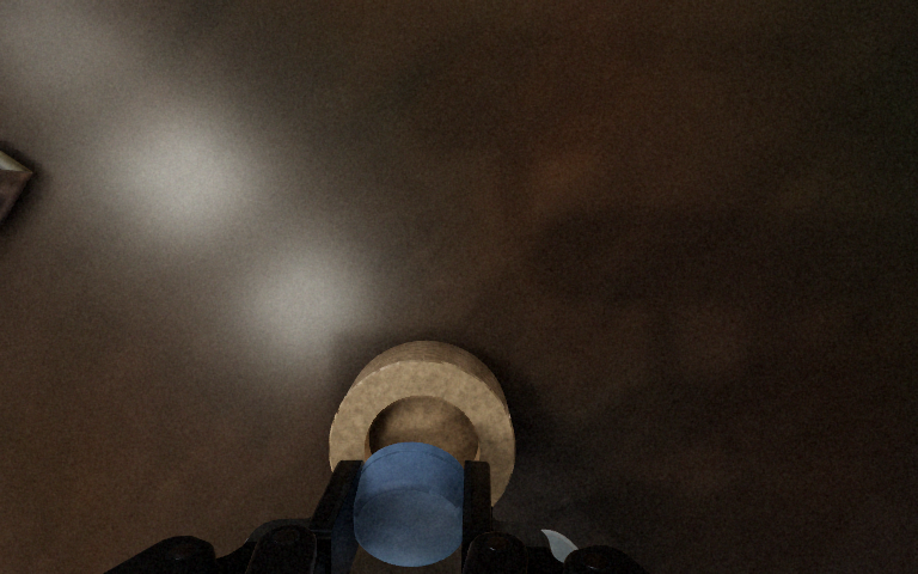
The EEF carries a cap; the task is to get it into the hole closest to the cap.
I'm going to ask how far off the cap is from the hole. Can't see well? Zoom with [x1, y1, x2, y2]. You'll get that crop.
[330, 354, 550, 574]
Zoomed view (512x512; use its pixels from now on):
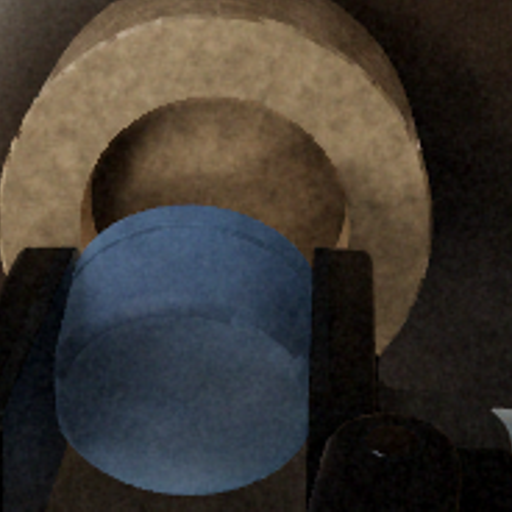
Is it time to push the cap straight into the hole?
No. Swing the cap's rear end 17.1° towards the camera, pivoting on its leading end. Then slide it straight in.
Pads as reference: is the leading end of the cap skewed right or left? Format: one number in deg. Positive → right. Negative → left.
-0.7
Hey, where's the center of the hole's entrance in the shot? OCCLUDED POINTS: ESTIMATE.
[214, 226]
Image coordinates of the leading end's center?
[195, 302]
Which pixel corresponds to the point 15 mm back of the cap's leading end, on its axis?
[183, 401]
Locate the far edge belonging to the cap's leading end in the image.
[180, 393]
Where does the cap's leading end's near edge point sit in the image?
[211, 203]
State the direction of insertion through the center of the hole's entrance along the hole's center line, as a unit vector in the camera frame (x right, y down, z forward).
[0.00, -0.14, 0.99]
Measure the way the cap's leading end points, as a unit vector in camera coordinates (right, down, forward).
[0.02, -0.42, 0.91]
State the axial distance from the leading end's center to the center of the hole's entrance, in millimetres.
18.0 mm
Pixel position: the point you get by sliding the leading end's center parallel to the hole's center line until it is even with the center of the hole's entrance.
[205, 238]
